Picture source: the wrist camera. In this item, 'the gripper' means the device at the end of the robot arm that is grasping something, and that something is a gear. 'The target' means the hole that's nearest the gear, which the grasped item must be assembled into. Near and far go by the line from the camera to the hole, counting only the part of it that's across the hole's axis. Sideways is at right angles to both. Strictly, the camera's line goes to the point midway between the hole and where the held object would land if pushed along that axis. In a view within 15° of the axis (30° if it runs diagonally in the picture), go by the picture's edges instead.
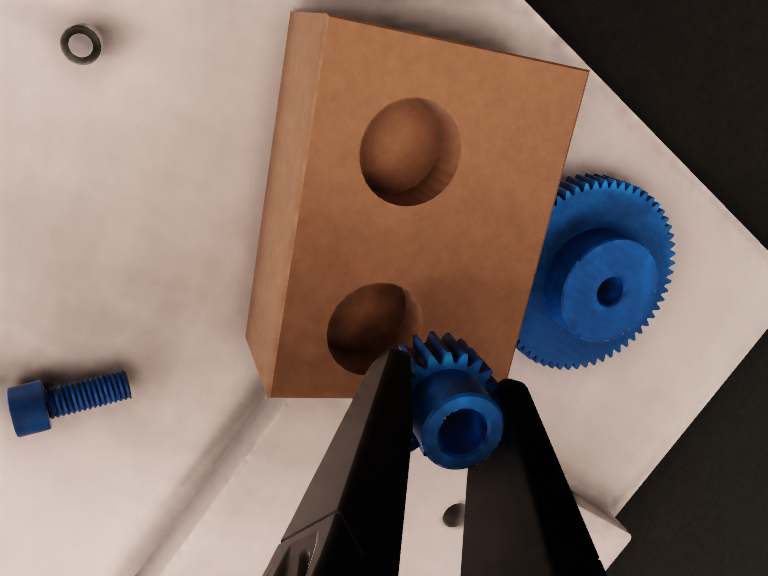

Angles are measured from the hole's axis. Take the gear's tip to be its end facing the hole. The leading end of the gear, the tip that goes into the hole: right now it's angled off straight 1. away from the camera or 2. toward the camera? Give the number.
1

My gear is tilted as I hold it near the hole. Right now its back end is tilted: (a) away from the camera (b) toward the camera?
b

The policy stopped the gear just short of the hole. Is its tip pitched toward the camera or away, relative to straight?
Its tip is pitched away from the camera.

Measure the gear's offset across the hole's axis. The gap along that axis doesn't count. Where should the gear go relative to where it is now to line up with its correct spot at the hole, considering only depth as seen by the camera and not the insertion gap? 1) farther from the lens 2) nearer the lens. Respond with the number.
1

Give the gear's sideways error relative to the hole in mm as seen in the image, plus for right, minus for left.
+2.1 mm

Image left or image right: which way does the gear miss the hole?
Image right

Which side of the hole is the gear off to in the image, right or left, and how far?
Right, 2.1 mm

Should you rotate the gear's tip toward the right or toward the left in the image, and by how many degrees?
Toward the left, 2°
